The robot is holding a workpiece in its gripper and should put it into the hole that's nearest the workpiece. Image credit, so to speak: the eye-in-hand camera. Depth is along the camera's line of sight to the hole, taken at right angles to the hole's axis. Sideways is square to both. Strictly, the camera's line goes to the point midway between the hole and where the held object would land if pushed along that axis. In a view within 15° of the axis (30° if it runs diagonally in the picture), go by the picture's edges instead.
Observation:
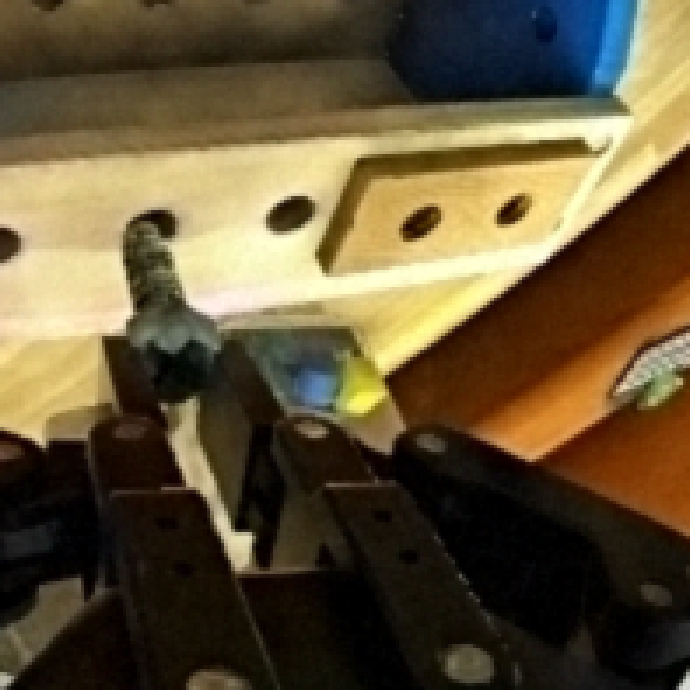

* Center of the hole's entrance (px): [150, 230]
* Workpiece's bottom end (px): [141, 234]
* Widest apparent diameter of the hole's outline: 56 px
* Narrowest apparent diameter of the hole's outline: 34 px
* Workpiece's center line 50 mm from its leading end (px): [173, 366]
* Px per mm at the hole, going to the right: 3.9
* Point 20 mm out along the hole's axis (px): [174, 291]
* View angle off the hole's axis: 52°
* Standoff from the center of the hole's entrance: 0.0078 m
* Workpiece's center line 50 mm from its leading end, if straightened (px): [206, 413]
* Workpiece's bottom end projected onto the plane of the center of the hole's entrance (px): [132, 211]
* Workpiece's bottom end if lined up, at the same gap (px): [159, 253]
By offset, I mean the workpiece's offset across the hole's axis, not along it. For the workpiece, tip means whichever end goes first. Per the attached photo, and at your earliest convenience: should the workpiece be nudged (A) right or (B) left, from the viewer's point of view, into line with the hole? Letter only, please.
A
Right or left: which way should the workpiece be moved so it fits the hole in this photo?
right
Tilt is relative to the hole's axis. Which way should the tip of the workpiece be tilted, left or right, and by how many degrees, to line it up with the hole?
Left, 3 degrees
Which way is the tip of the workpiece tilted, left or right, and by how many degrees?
Right, 3 degrees
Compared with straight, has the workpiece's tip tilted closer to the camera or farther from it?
Farther from the camera.
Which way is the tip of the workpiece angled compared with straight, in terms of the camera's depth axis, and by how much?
Away from the camera, 21°
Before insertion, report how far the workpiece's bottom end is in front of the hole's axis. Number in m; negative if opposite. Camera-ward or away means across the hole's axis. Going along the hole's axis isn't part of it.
0.0097
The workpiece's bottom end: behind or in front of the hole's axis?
In front
